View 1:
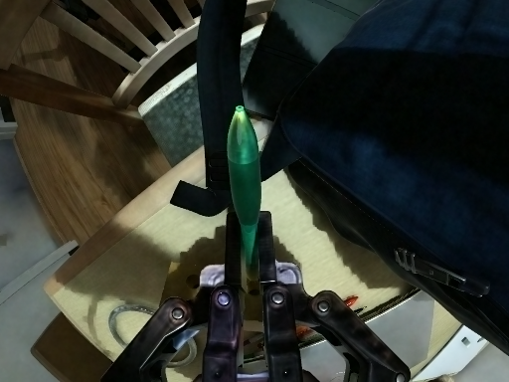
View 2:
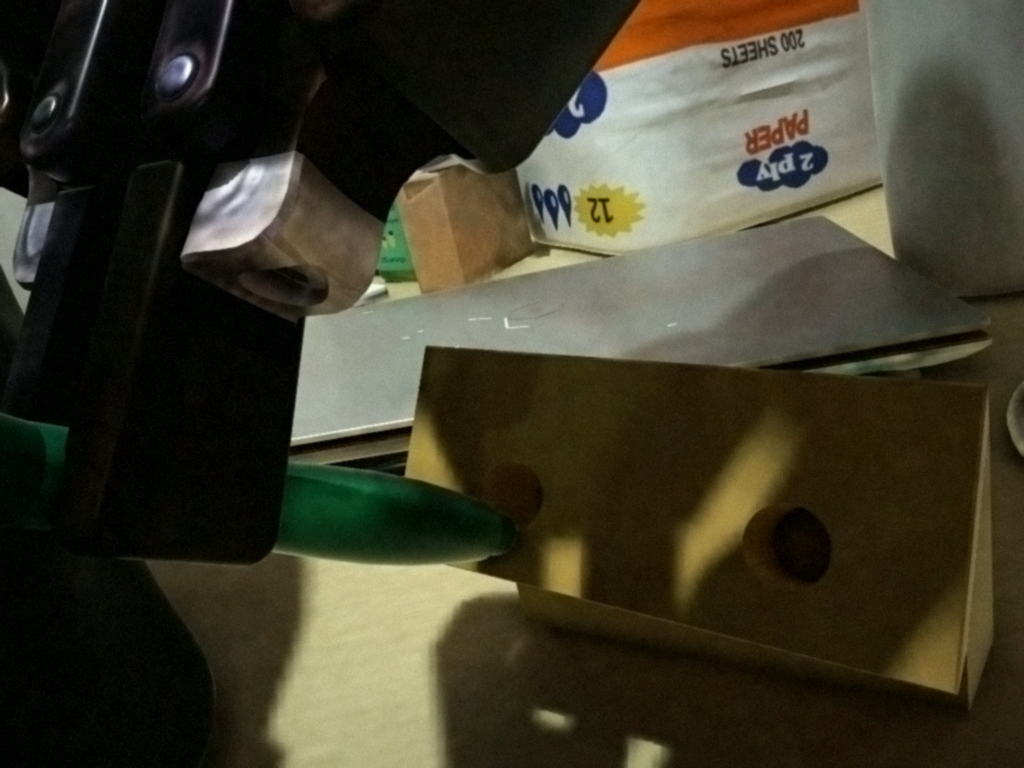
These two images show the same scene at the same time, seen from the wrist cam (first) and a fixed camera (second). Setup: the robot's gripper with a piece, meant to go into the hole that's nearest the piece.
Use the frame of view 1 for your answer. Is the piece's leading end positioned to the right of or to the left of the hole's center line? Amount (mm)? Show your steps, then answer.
Leading end at (254, 278), hole at (254, 287)
Gap along the axis ≈ 3.9 mm
Pushed straight in, it lands at (254, 279)
Its miss has a component of 0.6 px to the left
Scale that way ≈ 1.25 px/mm
Offset = 0.6 / 1.25 = 0.5 mm
Answer: 0.5 mm left
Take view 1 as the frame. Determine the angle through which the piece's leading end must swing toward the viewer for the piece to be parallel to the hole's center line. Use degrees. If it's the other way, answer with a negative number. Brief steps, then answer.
If it were straight, the piece would be seen about 23° from end-on
It's seen about 19° from end-on
Its back end leans 23 - 19 = 4° toward the viewer, so its leading end points away from the viewer
Answer: 4
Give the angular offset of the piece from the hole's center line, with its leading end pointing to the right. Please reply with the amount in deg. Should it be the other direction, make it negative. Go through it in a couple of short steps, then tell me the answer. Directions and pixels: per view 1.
Leading end at (254, 278)
50 mm back along its center line: (251, 251)
If it were straight, that would be at (252, 246)
The difference has a component of 1.4 px to the left
At about 1.65 px/mm, that's 1.4 / 1.65 = 0.8 mm
Its back end leans asin(0.8 / 50) = 1° that way, so its leading end points to the right
Answer: 1
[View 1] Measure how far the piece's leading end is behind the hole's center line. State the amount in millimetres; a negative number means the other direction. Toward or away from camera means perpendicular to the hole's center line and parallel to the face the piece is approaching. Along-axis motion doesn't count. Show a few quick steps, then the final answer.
View 1: leading end at (254, 278), hole at (254, 287)
View 2: leading end at (500, 533), hole at (511, 495)
Let g be the gap along the axis, d the offset away from view 1's camera, and s the offset to the right in view 1
s ≈ -0.5 mm
In view 1 it looks 7.9 mm out along the axis: 0.36 g + 0.93 d = 7.9
In view 2 it looks 1.6 mm out along the axis: 0.52 g - 0.01 d + 0.85 s = 1.6
Solving: g = 4.0 mm, d = 6.9 mm
Answer: 6.9
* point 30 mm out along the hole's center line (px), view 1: (254, 272)
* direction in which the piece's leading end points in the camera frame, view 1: [0.03, 0.65, 0.76]
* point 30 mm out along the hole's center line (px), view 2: (412, 489)
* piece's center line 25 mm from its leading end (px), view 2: (419, 523)
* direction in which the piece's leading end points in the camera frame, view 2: [0.50, 0.22, 0.84]
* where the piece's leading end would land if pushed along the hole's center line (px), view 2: (511, 533)
